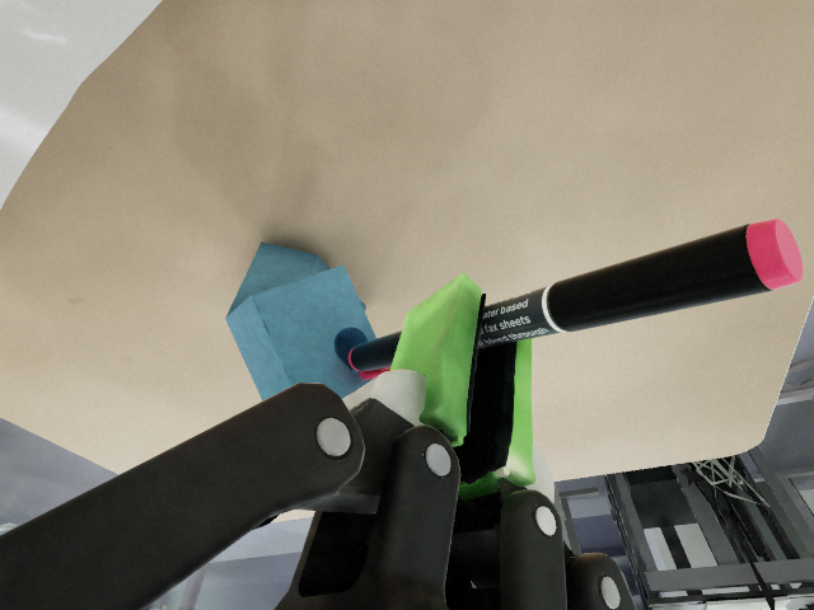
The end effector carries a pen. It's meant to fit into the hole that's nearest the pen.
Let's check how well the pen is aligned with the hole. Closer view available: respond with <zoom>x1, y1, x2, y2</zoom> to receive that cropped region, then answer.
<zoom>280, 300, 430, 450</zoom>
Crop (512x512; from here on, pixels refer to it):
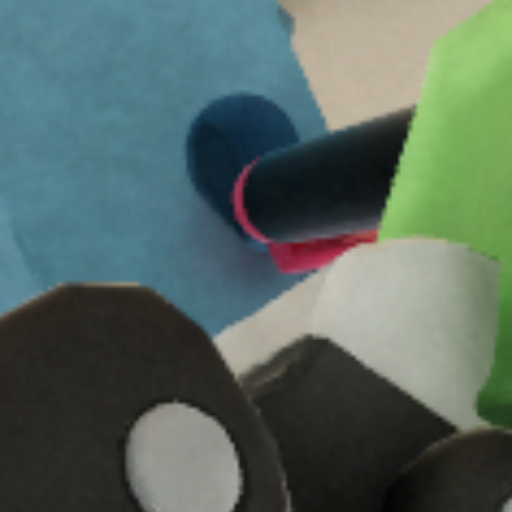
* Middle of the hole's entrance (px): (251, 169)
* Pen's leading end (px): (276, 213)
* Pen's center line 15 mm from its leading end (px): (337, 199)
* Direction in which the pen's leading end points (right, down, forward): [-0.53, 0.22, 0.82]
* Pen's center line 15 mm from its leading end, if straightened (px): (344, 195)
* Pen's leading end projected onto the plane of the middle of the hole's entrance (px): (267, 215)
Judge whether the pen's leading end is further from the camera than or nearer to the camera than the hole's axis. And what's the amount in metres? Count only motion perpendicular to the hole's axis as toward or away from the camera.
0.000 m
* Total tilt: 4°
